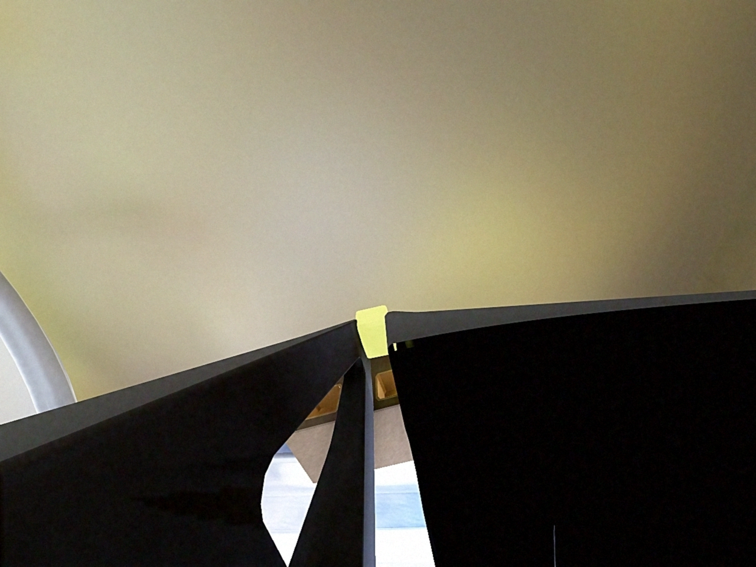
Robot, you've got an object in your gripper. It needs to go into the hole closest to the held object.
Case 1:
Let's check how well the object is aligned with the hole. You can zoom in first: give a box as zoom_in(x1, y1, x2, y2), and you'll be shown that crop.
zoom_in(330, 280, 460, 410)
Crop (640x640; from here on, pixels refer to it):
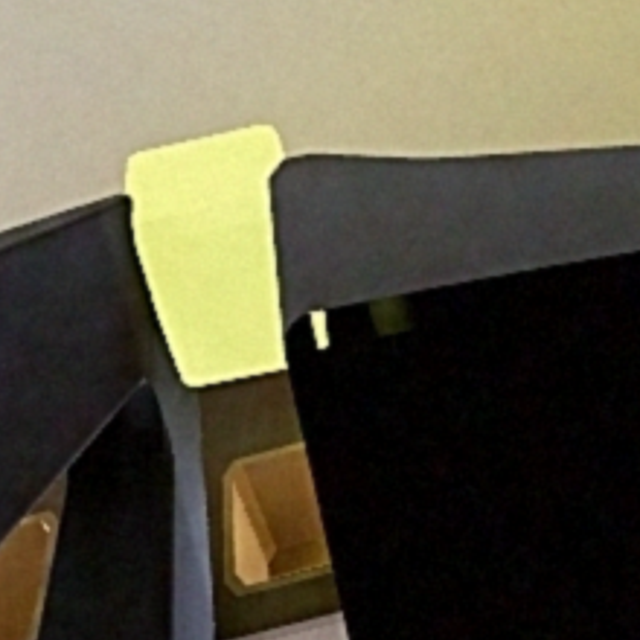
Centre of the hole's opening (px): (317, 502)
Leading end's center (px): (254, 332)
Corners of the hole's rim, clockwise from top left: (232, 467), (390, 424), (414, 542), (235, 588)
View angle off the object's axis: 46.1°
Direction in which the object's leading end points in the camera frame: [0.26, 0.83, 0.50]
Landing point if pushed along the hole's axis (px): (303, 460)
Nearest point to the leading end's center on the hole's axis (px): (266, 370)
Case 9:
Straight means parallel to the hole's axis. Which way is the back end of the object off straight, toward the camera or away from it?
Toward the camera, by 8.9°.
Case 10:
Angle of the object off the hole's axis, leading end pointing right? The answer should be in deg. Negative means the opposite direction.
-1.0
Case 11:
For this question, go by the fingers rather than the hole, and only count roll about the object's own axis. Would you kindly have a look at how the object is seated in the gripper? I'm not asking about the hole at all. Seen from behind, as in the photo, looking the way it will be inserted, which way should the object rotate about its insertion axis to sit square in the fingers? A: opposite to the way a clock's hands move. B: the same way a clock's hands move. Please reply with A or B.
A
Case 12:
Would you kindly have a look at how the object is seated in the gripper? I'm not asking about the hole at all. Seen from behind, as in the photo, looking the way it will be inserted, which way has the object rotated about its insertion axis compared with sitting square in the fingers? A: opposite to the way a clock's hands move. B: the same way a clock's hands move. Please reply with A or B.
B
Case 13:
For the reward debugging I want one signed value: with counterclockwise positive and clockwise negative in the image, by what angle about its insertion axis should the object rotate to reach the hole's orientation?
2.9°
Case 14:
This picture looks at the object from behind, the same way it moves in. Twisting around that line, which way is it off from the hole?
Clockwise.
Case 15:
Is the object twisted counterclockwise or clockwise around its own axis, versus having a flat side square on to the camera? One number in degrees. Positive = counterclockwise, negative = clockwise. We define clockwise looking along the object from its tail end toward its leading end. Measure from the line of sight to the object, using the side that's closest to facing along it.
-12.7
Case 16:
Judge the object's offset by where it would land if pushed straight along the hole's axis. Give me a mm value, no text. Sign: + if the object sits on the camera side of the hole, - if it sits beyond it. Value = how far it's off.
-4.3
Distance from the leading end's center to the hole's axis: 4.3 mm
